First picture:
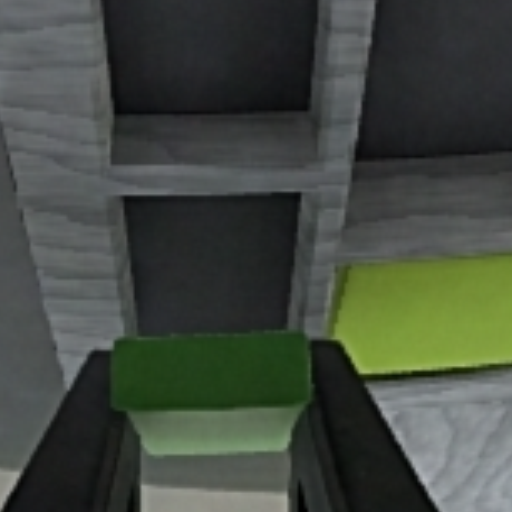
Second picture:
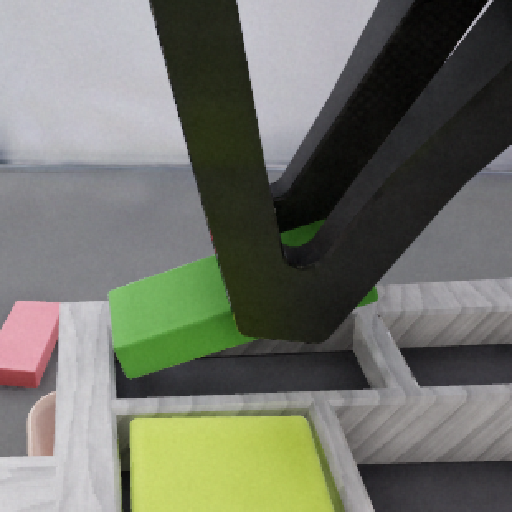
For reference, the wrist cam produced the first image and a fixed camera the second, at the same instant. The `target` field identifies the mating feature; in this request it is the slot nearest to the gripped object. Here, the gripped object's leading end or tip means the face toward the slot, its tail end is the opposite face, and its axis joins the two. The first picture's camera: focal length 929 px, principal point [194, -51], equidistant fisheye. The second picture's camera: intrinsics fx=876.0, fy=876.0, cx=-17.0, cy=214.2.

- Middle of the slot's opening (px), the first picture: [214, 313]
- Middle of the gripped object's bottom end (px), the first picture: [213, 373]
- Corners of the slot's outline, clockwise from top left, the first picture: [110, 198], [318, 194], [290, 393], [136, 396]
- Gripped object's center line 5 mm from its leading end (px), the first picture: [214, 414]
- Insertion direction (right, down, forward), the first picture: [-0.01, -0.58, 0.81]
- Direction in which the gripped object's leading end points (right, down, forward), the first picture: [-0.03, -0.80, 0.60]
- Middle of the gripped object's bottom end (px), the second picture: [239, 312]
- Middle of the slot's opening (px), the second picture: [239, 354]
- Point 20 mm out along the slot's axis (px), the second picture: [239, 257]
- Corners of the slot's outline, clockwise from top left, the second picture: [109, 326], [356, 314], [392, 387], [112, 397]
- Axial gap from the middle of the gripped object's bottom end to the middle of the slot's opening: 8.7 mm
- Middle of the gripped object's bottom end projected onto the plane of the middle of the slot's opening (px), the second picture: [239, 353]
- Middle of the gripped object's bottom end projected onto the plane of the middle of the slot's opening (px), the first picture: [211, 312]
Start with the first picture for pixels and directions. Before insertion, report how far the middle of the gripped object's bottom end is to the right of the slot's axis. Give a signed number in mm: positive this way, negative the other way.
-0.3
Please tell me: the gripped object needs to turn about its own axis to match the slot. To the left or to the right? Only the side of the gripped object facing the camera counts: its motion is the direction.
Right
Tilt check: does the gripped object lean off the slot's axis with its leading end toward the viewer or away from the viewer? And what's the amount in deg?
Toward, 18°
